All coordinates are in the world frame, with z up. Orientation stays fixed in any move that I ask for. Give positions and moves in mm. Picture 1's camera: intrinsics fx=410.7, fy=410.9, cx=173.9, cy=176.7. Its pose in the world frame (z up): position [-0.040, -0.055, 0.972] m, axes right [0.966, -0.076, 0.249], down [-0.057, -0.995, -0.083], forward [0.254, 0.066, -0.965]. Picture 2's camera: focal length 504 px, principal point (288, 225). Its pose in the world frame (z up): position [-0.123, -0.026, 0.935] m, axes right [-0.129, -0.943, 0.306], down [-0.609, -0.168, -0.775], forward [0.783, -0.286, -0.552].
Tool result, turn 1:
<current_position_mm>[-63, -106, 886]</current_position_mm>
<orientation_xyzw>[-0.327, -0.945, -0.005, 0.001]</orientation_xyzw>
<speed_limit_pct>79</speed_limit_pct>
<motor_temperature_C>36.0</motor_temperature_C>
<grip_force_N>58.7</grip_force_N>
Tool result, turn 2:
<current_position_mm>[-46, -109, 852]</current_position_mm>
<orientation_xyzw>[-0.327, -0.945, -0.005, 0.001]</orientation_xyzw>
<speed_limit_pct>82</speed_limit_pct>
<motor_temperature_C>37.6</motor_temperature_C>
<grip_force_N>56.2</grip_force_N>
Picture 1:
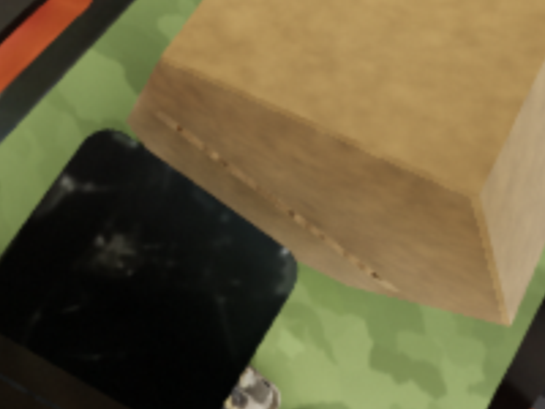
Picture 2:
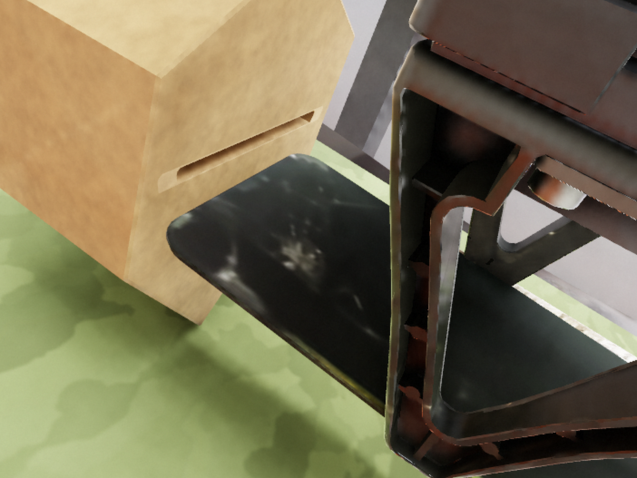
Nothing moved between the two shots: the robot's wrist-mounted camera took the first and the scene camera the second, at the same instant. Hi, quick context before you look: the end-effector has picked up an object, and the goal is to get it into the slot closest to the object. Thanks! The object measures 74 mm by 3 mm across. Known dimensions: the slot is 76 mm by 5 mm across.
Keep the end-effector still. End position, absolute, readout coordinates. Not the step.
[-46, -109, 852]
